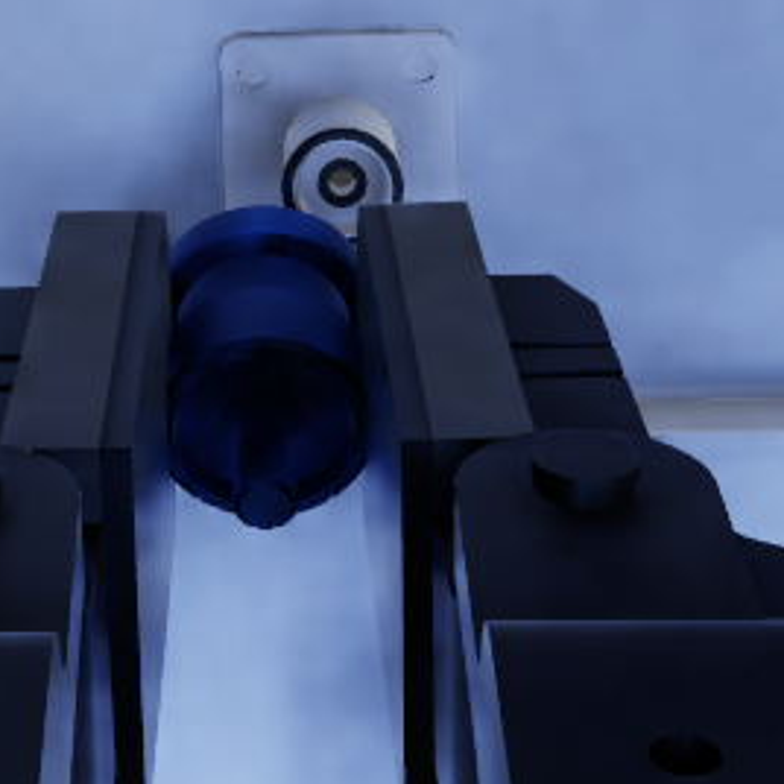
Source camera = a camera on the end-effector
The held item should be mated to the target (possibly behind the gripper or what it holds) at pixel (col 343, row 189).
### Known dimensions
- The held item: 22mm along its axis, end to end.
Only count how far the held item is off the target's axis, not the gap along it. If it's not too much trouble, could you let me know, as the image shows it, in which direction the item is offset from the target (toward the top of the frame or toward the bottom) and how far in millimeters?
Toward the bottom of the frame, 6.2 mm
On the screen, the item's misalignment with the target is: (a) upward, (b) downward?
(b) downward
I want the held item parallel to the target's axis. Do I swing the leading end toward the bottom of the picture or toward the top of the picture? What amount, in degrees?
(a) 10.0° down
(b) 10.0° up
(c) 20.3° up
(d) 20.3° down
d
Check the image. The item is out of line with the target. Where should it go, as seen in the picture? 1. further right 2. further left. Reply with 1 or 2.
1
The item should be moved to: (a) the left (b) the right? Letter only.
b
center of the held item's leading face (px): (263, 294)
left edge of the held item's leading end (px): (153, 295)
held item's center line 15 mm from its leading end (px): (264, 430)
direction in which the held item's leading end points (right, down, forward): [0.02, -0.45, 0.89]
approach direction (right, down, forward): [0.04, -0.12, 0.99]
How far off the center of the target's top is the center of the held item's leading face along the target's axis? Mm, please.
Unclear when looking along the axis: roughly 0 to 17 mm. A look from the side would help.
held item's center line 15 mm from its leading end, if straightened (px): (259, 352)
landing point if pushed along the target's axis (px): (264, 276)
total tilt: 20.3°
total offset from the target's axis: 8.2 mm
